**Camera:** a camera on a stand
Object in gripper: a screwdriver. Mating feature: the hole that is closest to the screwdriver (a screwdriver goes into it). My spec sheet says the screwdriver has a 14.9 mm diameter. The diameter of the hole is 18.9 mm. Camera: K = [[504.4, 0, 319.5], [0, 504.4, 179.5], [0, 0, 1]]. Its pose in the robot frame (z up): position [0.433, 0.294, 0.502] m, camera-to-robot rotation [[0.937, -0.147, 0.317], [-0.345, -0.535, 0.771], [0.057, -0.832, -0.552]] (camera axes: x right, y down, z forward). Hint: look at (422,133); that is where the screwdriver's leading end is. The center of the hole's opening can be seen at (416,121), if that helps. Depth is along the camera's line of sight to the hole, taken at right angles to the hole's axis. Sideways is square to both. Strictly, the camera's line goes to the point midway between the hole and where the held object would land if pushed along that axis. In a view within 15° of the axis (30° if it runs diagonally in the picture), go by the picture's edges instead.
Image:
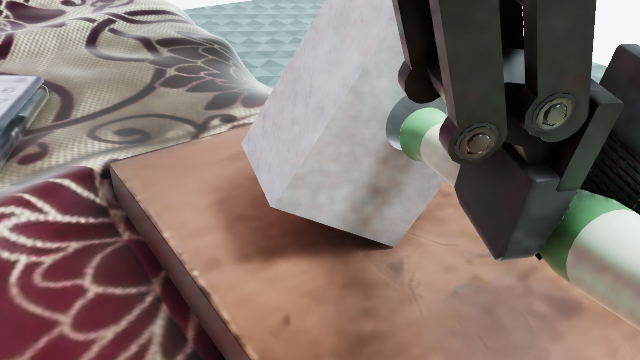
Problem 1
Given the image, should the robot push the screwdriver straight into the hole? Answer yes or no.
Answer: No. Tilt the screwdriver's rear end 5° down in the image and 14° away from the camera, pivoting on its leading end. Then push it straight in.
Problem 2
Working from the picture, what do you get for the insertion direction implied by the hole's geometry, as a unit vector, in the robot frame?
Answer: [0.00, 1.00, 0.00]
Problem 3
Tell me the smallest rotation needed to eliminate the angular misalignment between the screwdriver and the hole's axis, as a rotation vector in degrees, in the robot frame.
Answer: [13, 0, 8]
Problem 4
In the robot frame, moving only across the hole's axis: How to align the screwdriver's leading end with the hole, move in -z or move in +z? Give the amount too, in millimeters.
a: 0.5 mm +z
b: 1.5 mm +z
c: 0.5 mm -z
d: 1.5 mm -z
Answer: b
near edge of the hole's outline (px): (396,102)
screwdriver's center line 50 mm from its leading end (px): (534,205)
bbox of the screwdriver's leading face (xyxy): [397, 106, 447, 158]
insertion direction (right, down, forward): [-0.35, -0.54, 0.77]
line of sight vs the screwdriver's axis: 29°
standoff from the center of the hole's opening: 4.3 mm
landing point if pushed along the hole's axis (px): (414,126)
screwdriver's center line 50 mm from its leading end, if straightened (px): (550,251)
